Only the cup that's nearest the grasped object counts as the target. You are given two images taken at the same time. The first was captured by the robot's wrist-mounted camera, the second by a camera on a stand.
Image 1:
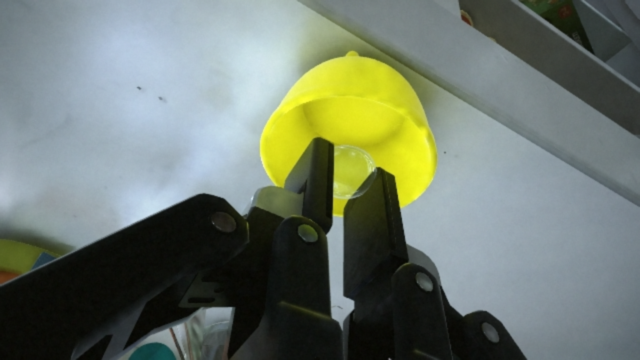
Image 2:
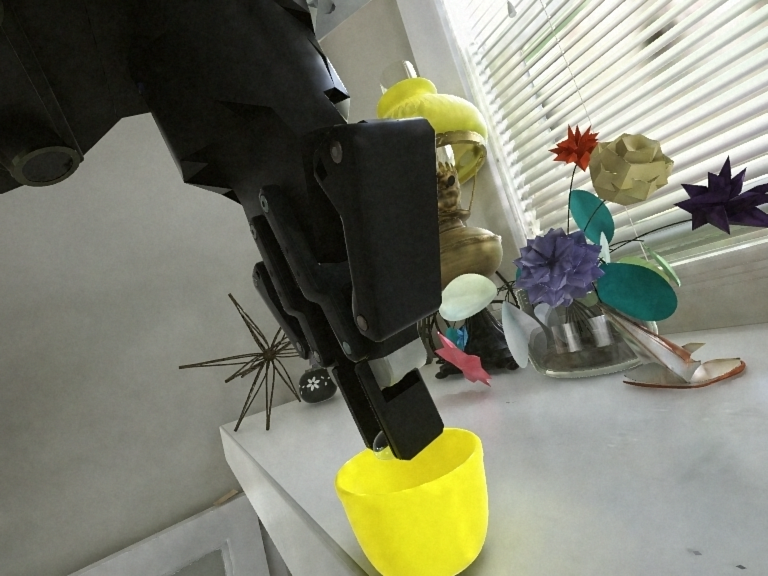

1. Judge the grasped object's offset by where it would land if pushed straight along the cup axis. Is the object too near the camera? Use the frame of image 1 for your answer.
Yes
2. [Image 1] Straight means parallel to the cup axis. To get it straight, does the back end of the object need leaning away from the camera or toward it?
Away from the camera
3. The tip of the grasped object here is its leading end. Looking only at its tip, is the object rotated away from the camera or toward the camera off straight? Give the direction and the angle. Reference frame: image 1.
Away from the camera, 10°
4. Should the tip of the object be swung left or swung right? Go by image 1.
It should be swung right.
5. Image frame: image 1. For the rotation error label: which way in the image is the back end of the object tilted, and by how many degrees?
Right, 5°
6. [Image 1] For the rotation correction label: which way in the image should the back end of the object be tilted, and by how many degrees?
Left, 5°
